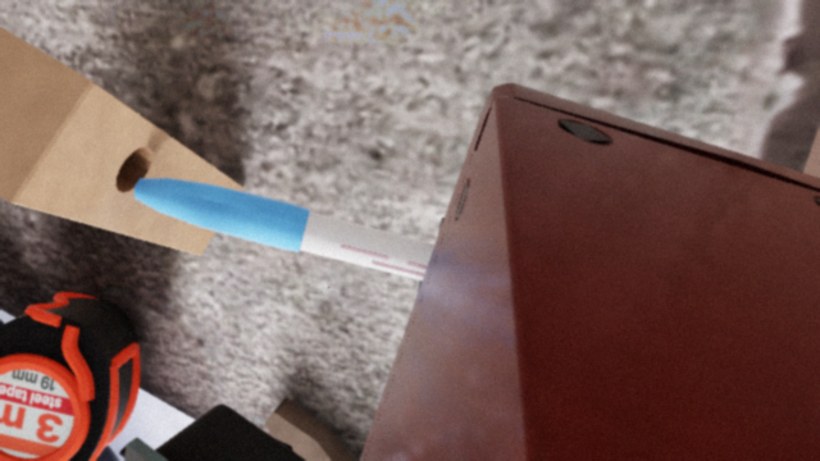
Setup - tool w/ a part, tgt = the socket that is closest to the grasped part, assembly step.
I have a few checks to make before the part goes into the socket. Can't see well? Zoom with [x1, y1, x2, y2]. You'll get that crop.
[30, 40, 270, 280]
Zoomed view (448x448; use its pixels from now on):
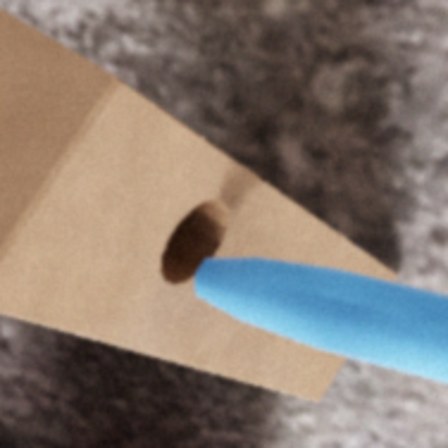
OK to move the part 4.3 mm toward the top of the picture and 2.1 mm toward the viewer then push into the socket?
No. Tilt the part's back end 17° toward the bottom of the picture and 10° toward the viewer, pivoting on its leading end. Then make that move, and push it straight in.
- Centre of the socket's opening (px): (195, 241)
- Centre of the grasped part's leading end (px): (194, 275)
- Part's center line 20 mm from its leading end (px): (327, 309)
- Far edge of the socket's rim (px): (215, 254)
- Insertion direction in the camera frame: [-0.86, -0.50, 0.10]
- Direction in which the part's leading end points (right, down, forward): [-0.96, -0.25, -0.12]
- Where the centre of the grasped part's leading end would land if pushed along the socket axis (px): (185, 269)
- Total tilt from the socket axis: 20°
